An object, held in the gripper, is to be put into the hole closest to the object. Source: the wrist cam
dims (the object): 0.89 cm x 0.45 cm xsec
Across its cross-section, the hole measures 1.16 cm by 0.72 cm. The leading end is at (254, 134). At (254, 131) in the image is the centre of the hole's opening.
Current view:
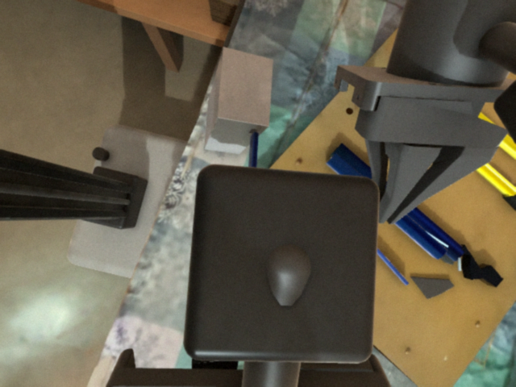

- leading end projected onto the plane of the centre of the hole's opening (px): (254, 132)

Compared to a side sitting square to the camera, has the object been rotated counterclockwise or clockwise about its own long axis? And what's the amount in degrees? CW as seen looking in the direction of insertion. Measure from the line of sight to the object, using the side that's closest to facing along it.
Hard to tell from this view: probably between 57.0° clockwise and 13.0° clockwise. A closer look or another angle would help.

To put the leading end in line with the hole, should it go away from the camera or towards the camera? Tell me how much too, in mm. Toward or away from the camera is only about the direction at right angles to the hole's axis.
Can't tell exactly from this view: probably between 6 mm towards and 5 mm away. A closer look or another angle would help.

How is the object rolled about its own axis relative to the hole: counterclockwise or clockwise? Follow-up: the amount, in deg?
Can't tell exactly from this view: probably between 19.0° clockwise and 25.0° counterclockwise. I'd look again from closer, or from another side.
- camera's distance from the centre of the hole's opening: 22.3 cm
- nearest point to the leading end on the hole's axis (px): (254, 133)
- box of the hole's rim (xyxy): [248, 128, 260, 133]

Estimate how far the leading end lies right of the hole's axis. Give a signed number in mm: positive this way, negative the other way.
0

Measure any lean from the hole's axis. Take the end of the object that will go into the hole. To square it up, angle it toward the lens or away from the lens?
Toward the lens

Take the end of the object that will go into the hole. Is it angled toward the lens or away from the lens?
Away from the lens
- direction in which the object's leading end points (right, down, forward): [0.05, -0.97, 0.25]
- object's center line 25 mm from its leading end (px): (252, 162)
